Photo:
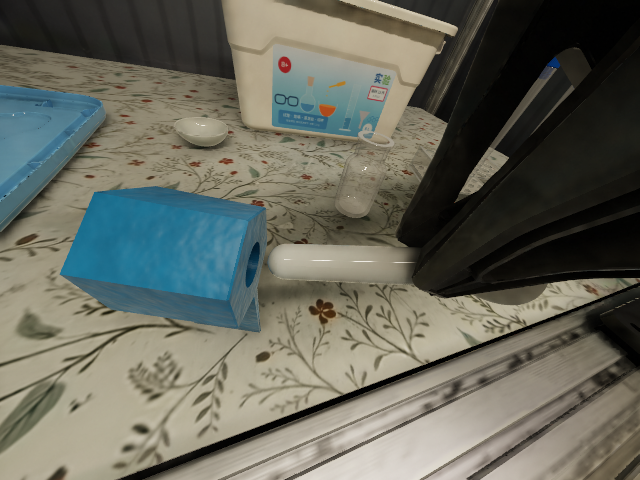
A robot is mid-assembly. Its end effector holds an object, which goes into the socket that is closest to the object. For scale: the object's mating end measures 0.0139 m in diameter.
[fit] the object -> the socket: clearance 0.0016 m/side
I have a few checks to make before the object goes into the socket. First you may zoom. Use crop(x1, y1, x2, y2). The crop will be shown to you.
crop(230, 160, 430, 360)
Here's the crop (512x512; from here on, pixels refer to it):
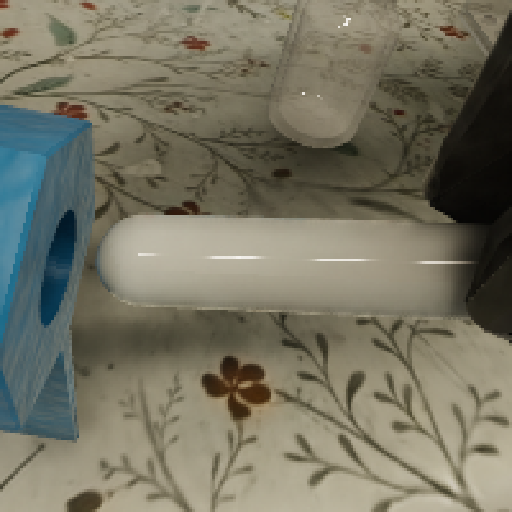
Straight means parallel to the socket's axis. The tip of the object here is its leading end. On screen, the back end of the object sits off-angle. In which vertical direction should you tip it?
Down
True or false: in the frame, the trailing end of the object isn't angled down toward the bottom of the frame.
True
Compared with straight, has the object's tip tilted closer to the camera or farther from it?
Farther from the camera.
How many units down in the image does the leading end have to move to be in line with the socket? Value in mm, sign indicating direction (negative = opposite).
2.3
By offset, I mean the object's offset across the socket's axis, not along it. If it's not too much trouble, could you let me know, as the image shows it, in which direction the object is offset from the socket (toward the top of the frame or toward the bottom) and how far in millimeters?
Toward the top of the frame, 2.3 mm
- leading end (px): [97, 257]
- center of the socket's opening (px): [59, 267]
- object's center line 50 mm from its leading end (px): [435, 271]
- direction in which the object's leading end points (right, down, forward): [-1.00, -0.04, -0.03]
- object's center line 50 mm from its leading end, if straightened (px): [424, 314]
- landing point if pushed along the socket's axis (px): [61, 251]
